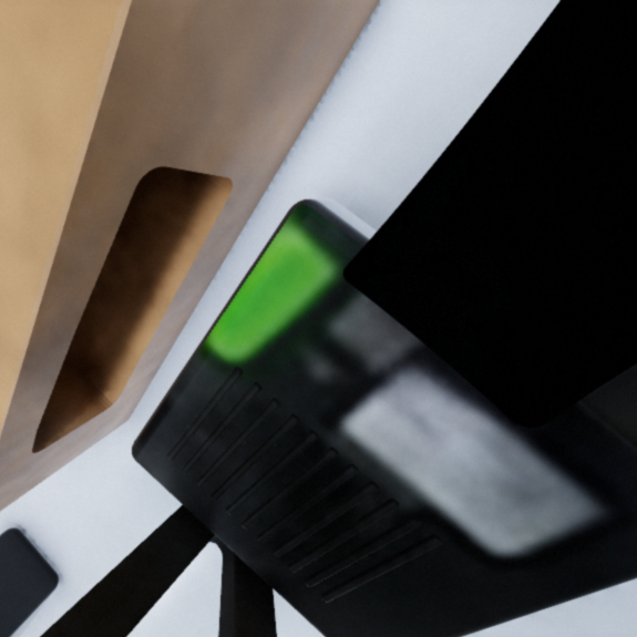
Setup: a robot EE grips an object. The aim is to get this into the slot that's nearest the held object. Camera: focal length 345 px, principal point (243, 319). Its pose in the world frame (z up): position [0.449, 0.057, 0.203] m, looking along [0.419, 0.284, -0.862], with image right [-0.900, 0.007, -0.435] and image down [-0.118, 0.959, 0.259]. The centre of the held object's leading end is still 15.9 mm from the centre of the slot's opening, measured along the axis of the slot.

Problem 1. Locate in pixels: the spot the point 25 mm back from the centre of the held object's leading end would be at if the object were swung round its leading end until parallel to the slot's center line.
(303, 417)

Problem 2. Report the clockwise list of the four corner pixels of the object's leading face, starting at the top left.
(296, 192), (323, 194), (173, 406), (123, 452)

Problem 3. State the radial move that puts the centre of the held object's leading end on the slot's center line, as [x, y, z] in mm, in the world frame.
[6.0, 8.6, 6.8]

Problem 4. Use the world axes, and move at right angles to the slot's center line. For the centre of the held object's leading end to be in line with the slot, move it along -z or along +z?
+z

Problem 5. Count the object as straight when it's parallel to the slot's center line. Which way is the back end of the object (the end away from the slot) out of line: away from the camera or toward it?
Away from the camera

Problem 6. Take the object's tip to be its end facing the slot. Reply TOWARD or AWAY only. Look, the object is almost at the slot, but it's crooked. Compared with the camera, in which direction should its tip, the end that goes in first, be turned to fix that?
AWAY

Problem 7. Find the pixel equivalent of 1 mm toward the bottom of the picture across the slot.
4.7

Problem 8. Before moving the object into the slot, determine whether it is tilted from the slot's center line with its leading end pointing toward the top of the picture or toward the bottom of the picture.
down

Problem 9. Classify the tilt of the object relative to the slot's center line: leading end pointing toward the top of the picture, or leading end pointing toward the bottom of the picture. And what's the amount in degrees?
2.2 degrees down

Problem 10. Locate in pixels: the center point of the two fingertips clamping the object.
(324, 405)

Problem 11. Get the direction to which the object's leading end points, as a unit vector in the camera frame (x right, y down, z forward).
[-0.77, -0.63, 0.12]

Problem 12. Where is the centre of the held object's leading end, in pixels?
(213, 336)

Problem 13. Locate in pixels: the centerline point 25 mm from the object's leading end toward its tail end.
(304, 413)

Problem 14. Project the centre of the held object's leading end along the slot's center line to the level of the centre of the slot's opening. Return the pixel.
(161, 289)
